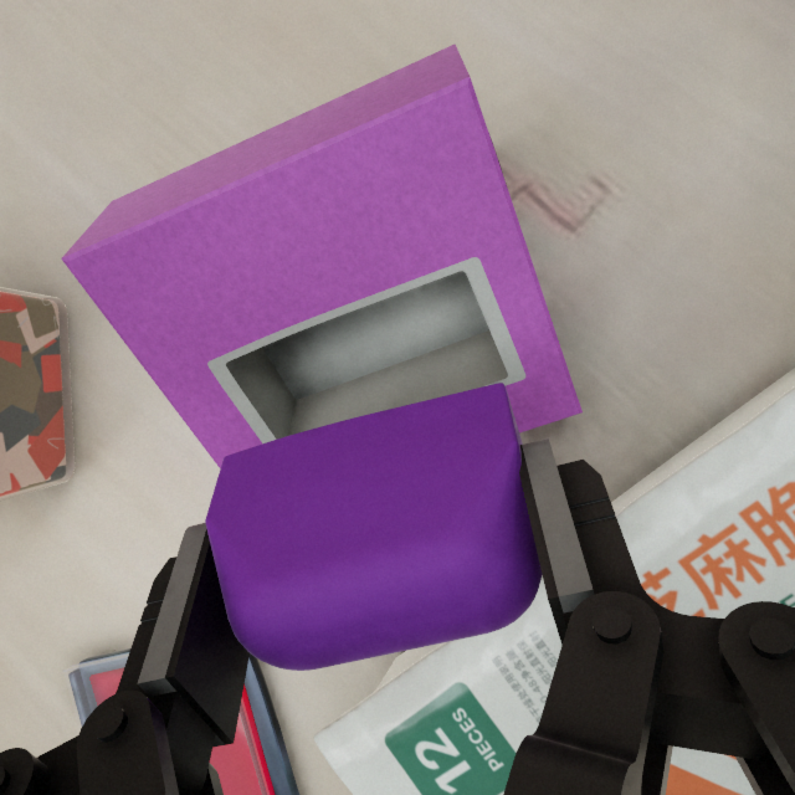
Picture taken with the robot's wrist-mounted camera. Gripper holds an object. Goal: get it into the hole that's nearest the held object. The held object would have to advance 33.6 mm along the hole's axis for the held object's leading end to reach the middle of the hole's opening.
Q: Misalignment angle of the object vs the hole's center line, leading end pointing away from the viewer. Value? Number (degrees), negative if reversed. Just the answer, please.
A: -2

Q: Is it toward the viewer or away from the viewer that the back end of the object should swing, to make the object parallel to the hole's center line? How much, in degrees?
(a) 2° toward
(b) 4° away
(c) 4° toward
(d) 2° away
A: a

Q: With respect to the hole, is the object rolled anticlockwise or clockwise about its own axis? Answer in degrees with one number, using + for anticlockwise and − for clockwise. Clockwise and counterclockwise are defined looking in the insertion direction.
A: -5

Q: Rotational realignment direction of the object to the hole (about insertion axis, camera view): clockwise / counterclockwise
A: counterclockwise

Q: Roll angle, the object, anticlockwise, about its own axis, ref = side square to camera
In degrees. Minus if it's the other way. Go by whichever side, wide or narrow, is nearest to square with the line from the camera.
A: 18

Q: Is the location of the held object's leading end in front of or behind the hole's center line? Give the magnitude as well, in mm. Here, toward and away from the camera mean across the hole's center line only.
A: Behind, 3.6 mm

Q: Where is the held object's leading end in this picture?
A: (381, 467)

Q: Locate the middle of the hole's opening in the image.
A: (367, 369)

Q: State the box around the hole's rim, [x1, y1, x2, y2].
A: [222, 267, 508, 454]

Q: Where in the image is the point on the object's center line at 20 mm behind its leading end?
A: (381, 536)

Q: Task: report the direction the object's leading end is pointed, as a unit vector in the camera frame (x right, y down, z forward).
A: [-0.02, -0.61, 0.80]

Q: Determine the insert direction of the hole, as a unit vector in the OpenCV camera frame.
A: [-0.01, -0.58, 0.81]

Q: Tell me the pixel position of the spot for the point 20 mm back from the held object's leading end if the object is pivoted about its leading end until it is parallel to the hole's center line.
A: (380, 534)

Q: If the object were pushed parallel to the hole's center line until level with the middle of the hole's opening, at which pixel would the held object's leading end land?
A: (381, 381)

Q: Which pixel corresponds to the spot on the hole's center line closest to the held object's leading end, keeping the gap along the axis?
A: (364, 454)

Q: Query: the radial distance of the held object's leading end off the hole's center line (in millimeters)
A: 5.2 mm
